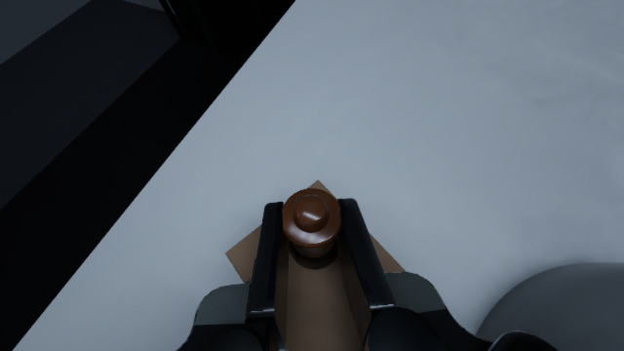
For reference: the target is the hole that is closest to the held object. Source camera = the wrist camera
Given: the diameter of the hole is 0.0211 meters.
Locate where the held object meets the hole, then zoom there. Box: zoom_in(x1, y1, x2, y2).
zoom_in(230, 170, 350, 290)
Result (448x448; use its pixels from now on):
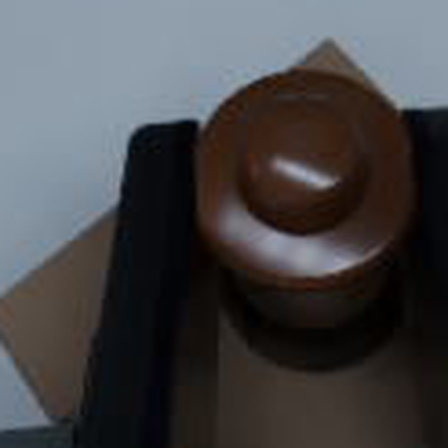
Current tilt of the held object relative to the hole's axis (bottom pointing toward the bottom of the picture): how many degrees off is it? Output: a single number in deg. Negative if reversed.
+3.0
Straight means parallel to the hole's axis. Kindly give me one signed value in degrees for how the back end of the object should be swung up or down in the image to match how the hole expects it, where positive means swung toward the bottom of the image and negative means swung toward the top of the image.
+3.0°
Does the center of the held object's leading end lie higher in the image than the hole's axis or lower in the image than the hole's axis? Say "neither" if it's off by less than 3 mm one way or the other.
neither
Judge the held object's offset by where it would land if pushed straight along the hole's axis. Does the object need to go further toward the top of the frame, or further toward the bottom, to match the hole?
Further toward the bottom
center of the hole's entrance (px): (315, 269)
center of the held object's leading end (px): (311, 247)
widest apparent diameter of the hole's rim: 200 px
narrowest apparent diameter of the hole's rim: 194 px
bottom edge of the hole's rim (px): (315, 373)
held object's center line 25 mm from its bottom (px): (302, 167)
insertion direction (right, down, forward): [0.06, 0.44, 0.90]
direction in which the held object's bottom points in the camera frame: [0.03, 0.49, 0.87]
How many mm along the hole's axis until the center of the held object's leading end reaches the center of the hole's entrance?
Can't tell exactly when looking along the axis: roughly 0 to 4 mm. A side view would settle it.
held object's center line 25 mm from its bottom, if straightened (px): (294, 182)
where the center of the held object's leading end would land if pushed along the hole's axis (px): (311, 251)
